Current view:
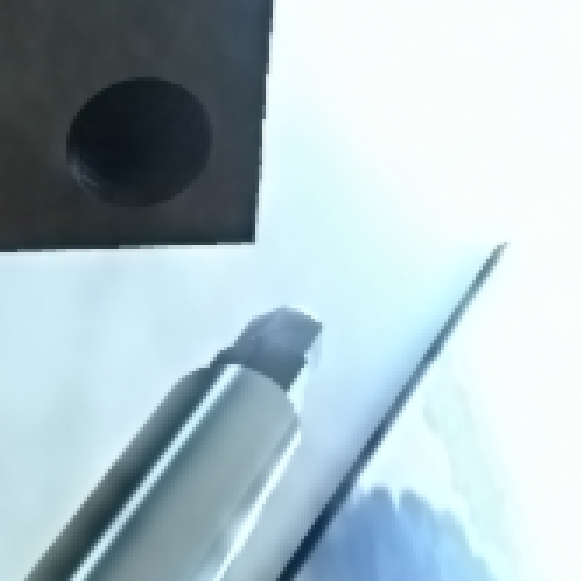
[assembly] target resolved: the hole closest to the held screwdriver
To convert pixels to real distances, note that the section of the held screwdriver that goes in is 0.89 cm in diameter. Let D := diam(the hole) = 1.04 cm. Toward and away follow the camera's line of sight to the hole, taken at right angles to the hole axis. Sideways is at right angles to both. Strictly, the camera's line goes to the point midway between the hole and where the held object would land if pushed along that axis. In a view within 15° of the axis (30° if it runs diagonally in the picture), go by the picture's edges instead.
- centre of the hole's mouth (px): (138, 144)
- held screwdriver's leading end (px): (300, 317)
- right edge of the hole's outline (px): (211, 126)
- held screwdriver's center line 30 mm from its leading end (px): (195, 476)
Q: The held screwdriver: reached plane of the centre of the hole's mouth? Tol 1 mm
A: yes
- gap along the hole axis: 0 mm
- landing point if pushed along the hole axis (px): (299, 315)
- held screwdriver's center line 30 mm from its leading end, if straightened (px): (361, 554)
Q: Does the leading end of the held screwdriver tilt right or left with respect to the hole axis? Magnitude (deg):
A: right, 17 degrees
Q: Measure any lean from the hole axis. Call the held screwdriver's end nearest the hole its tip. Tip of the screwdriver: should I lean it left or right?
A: Left.
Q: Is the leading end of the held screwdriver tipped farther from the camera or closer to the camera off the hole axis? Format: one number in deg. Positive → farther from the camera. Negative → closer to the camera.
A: 13
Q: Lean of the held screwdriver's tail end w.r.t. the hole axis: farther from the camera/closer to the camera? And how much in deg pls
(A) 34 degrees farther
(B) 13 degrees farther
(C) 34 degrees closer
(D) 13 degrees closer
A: D
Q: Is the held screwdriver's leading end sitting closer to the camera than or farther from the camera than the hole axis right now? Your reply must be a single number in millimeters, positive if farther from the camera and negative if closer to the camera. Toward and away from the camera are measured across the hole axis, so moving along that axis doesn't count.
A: 17
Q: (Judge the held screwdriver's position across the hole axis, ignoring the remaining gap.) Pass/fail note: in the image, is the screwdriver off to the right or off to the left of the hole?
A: Off to the right
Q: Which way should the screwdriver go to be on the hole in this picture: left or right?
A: left
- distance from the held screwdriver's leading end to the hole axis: 19 mm
